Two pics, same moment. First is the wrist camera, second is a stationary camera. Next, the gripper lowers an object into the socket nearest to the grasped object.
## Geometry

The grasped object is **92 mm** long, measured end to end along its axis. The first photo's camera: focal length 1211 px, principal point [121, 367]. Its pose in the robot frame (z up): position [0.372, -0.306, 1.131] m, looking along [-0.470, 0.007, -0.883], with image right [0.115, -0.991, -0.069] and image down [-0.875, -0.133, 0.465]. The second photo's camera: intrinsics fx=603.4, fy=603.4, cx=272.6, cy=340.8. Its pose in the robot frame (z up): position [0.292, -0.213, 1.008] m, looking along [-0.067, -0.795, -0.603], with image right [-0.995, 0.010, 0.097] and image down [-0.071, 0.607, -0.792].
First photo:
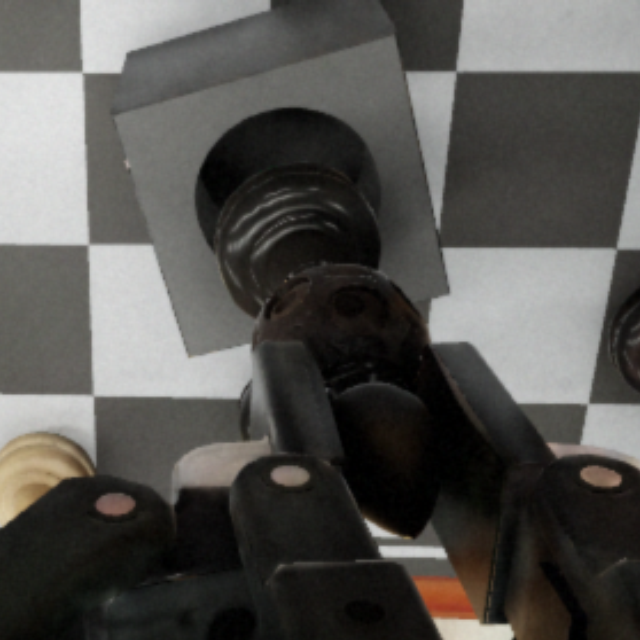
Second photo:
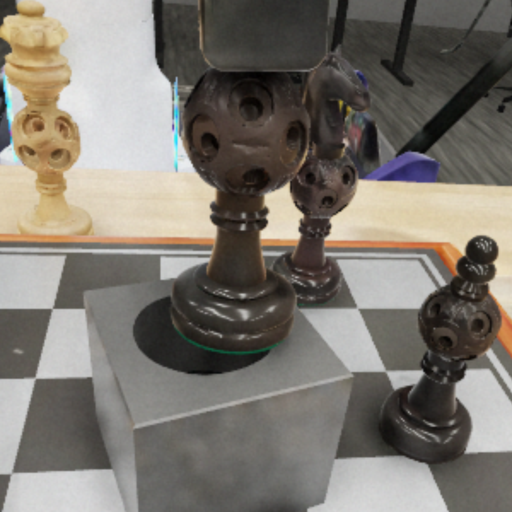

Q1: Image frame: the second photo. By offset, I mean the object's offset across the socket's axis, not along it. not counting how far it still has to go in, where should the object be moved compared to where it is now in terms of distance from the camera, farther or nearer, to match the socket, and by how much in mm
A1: nearer, 1.4 mm

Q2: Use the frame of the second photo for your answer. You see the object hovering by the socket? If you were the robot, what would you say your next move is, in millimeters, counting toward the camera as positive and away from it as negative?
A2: +1.4 mm

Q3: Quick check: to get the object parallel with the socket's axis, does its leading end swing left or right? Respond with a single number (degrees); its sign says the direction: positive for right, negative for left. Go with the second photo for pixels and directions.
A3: 1

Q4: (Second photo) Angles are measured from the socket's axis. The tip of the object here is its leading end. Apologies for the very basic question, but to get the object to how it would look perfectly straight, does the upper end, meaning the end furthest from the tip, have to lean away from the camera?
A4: No
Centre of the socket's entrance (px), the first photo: [288, 200]
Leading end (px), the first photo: [291, 235]
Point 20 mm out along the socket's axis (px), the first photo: [294, 241]
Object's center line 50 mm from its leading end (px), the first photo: [341, 369]
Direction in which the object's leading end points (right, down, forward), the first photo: [-0.03, -0.49, 0.87]
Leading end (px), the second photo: [231, 323]
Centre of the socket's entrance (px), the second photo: [205, 328]
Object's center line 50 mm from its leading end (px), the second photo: [250, 109]
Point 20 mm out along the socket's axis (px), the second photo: [208, 256]
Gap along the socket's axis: 0.9 mm
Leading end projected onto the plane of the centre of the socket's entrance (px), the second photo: [231, 326]
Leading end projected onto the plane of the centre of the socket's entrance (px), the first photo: [290, 233]

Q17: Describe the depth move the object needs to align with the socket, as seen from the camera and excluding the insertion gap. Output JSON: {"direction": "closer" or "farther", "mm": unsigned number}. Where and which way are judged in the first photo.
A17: {"direction": "closer", "mm": 6.5}

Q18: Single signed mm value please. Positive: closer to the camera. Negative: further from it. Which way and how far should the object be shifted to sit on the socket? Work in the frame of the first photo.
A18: 6.5
